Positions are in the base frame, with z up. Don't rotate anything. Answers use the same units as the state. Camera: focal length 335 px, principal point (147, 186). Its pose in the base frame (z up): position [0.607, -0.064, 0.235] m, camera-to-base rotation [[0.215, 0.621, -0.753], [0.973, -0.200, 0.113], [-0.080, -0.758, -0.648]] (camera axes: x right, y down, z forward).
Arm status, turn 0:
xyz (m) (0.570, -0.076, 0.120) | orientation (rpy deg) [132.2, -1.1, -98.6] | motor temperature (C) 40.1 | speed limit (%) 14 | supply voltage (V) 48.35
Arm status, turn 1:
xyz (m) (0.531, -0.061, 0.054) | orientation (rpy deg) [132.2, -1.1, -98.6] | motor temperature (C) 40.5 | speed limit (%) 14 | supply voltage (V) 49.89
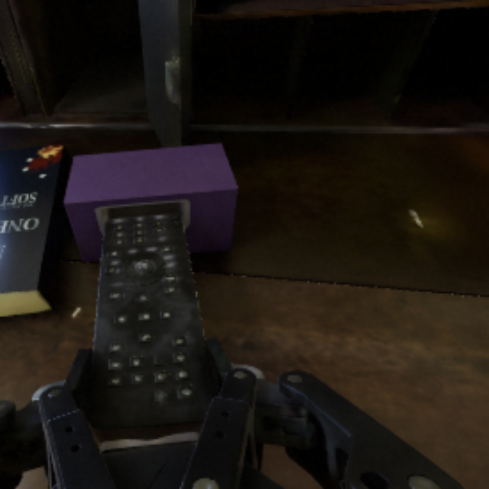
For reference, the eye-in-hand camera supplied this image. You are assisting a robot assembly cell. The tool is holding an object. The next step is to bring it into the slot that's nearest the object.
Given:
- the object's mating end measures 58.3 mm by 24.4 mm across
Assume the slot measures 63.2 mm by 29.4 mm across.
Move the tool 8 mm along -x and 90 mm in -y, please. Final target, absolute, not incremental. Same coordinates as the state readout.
(0.523, -0.151, 0.054)
